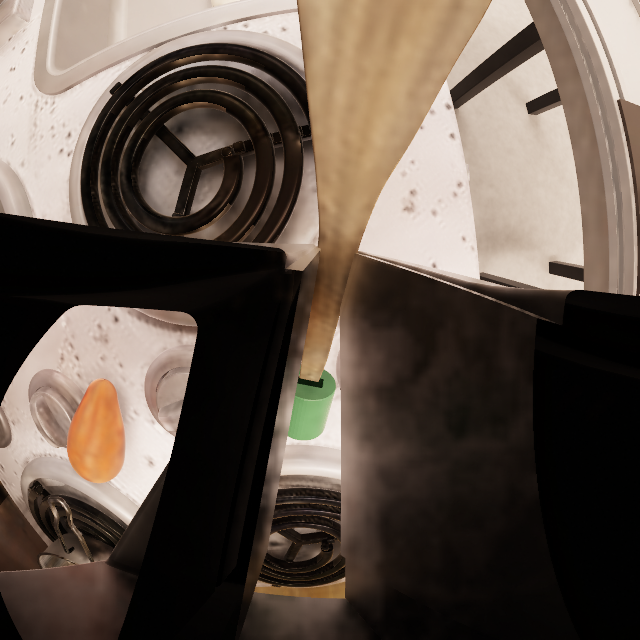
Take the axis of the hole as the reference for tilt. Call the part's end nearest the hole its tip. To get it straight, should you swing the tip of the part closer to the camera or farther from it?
closer
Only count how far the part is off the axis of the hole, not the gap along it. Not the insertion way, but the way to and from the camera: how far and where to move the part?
2.6 mm farther from the camera
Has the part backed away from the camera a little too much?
No
